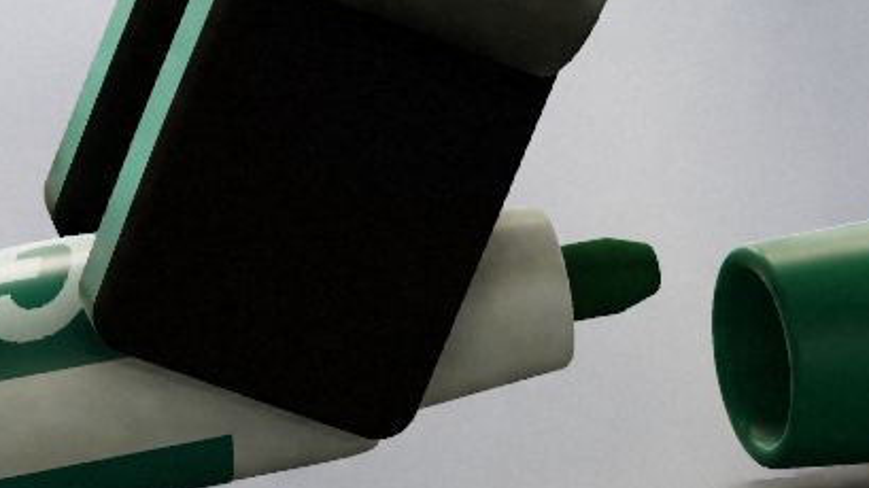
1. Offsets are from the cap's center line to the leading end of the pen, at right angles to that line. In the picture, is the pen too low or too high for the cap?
It's too high in the picture.
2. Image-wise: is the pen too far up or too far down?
Too far up
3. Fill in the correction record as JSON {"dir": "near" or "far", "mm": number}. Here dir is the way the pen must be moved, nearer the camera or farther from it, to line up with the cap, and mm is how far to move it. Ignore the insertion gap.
{"dir": "far", "mm": 6.5}
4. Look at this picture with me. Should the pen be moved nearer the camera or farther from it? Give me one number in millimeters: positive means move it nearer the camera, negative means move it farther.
-6.5 mm
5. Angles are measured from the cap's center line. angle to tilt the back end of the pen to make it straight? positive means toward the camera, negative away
+7°
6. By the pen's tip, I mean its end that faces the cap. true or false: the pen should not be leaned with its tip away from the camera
false
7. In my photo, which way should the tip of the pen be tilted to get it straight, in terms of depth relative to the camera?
Away from the camera
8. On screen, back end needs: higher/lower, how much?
Higher, 2°
